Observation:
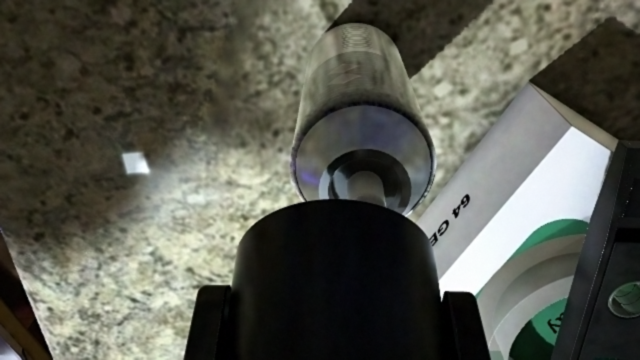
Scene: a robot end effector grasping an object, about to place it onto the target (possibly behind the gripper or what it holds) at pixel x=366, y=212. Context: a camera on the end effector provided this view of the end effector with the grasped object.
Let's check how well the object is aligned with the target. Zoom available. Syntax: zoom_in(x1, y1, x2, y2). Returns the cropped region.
zoom_in(180, 40, 500, 360)
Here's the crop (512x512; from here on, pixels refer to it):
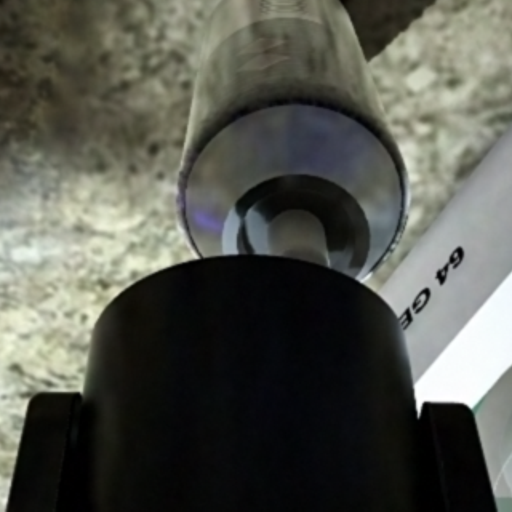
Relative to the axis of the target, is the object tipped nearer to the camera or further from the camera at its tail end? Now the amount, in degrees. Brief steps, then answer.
If it were straight, the object would be seen about 35° from end-on
It's seen about 54° from end-on
Its tail end leans 54 - 35 = 19° further from the camera, so its leading end points nearer to the camera
Final answer: 19° further
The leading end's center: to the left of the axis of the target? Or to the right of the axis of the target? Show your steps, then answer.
Leading end at [247, 359], target at [298, 276]
Gap along the axis ≈ 27.5 mm
Pushed straight on, it lands at [248, 276]
Its miss has a component of 50.3 px to the left
Scale that way ≈ 5.3 px/mm
Offset = 50.3 / 5.3 = 9.5 mm
Final answer: Left
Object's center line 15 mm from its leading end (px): [247, 440]
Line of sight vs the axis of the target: 30°
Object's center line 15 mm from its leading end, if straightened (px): [247, 417]
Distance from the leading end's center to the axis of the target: 9.5 mm
